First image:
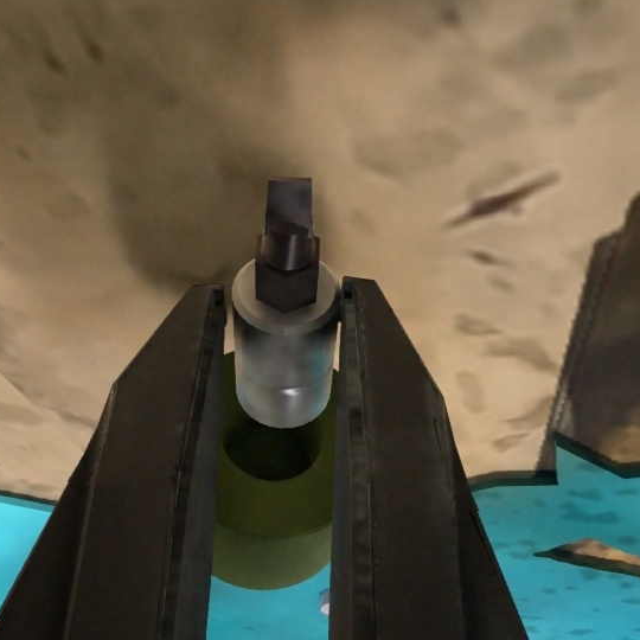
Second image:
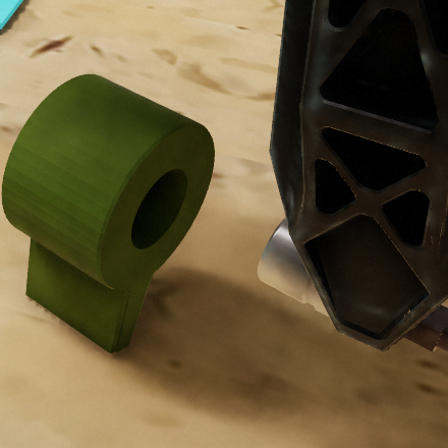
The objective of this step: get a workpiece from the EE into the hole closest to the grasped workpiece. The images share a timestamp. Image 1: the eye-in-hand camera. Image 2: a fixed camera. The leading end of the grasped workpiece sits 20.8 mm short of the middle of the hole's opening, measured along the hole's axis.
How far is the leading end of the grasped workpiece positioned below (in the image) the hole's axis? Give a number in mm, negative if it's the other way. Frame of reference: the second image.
-4
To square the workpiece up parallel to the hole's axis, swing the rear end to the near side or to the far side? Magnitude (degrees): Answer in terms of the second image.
4° to the near side
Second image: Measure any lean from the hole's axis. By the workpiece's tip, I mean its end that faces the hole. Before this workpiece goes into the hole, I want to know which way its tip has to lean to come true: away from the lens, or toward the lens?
Away from the lens
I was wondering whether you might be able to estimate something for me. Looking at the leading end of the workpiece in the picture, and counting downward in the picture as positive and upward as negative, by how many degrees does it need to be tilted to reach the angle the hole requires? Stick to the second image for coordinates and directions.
-2°
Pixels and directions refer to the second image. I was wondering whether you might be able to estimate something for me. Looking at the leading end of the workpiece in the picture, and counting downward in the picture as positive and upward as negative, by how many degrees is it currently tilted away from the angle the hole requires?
+2°
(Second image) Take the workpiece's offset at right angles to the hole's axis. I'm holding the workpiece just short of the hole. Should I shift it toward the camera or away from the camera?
I should shift it away from the camera.
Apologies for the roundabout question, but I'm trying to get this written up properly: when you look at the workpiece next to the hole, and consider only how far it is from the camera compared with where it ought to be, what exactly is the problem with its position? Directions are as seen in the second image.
It's too close to the camera
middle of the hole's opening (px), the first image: (271, 432)
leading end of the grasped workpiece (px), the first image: (283, 389)
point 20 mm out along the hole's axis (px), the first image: (284, 358)
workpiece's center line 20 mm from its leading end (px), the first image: (286, 285)
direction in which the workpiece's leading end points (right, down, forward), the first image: [0.01, 0.67, 0.74]
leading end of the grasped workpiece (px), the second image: (275, 245)
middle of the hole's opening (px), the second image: (159, 209)
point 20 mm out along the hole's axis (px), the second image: (263, 267)
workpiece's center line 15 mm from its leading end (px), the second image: (371, 293)
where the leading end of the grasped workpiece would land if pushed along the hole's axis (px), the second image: (164, 185)
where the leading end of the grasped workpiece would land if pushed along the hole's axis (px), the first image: (269, 463)
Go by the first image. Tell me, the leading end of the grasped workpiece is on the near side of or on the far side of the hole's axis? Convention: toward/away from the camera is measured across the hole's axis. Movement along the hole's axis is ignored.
near side
